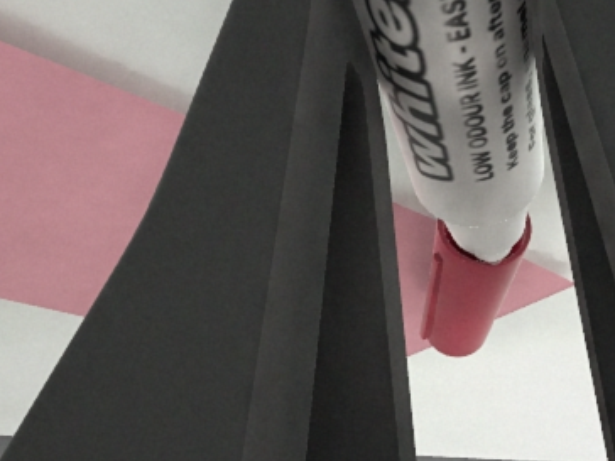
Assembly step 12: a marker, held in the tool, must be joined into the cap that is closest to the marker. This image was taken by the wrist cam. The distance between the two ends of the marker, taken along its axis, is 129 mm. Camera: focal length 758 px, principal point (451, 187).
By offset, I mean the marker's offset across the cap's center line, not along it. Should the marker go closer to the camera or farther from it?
Farther

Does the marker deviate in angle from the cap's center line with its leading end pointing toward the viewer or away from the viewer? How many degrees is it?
away, 4°

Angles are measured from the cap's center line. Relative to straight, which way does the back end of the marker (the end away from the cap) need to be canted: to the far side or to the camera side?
Far side
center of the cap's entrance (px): (485, 223)
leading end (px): (495, 262)
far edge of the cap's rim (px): (495, 189)
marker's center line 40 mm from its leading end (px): (463, 94)
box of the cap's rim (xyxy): [443, 188, 526, 261]
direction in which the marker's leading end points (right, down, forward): [0.13, 0.53, 0.83]
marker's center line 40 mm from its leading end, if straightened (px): (551, 93)
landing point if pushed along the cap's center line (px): (490, 275)
